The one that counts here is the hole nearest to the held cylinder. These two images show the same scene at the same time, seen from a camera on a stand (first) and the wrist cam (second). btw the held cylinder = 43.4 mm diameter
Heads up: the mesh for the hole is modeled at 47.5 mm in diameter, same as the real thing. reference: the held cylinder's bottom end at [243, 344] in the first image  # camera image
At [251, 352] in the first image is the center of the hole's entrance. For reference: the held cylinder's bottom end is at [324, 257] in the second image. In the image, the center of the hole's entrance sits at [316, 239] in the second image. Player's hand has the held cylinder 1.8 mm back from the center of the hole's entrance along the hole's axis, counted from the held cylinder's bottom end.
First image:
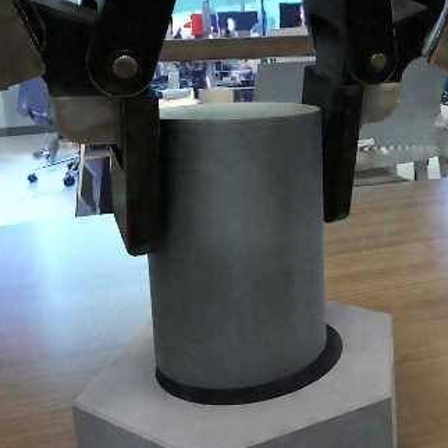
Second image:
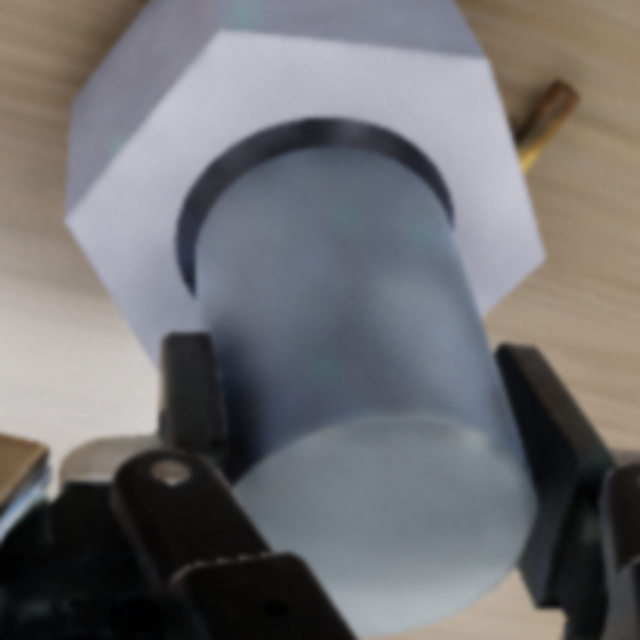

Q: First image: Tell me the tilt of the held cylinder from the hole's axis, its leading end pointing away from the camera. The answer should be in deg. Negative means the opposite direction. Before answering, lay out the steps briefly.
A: If it were straight, the held cylinder would be seen about 64° from end-on
It's seen about 63° from end-on
Its back end leans 64 - 63 = 1° toward the camera, so its leading end points away from the camera
So: 1
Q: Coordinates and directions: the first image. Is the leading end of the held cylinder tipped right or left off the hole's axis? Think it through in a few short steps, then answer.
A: Leading end at [243, 344]
50 mm back along its center line: [234, 157]
If it were straight, that would be at [227, 157]
The difference has a component of 6.6 px right
At about 4.14 px/mm, that's 6.6 / 4.14 = 1.6 mm
Its back end leans asin(1.6 / 50) = 2° that way, so its leading end points left
So: left
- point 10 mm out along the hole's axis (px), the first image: [249, 316]
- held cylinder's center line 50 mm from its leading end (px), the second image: [363, 473]
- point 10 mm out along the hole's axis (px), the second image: [324, 276]
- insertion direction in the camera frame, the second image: [0.00, -0.69, 0.72]
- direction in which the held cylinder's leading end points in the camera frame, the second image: [0.03, -0.68, 0.73]
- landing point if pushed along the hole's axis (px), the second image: [323, 251]
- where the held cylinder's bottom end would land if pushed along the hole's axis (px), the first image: [243, 350]
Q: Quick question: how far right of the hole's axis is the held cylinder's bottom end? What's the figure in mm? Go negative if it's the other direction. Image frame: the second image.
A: 0.6
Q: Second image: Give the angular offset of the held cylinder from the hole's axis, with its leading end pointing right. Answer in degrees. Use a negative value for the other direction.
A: 1
